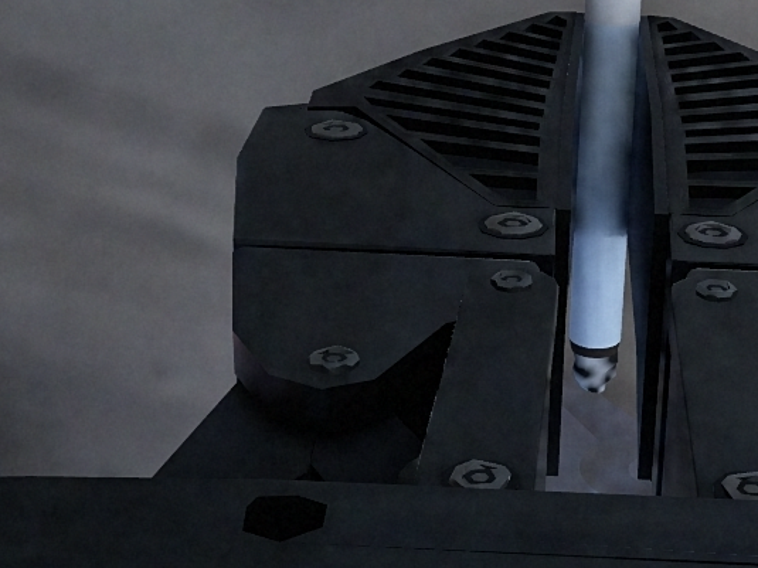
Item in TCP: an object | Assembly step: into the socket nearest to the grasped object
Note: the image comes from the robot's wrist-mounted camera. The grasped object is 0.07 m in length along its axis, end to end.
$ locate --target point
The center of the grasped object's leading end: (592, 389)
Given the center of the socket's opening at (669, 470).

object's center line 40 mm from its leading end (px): (608, 91)
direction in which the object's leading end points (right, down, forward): [-0.05, 0.95, 0.31]
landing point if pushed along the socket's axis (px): (588, 455)
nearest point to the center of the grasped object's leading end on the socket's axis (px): (673, 403)
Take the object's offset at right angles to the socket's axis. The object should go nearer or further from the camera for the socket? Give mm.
Nearer, 2.9 mm.
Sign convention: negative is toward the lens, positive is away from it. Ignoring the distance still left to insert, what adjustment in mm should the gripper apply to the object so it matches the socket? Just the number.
-2.9
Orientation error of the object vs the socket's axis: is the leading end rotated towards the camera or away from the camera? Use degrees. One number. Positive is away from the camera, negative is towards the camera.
4
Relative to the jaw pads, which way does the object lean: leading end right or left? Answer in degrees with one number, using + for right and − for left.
0
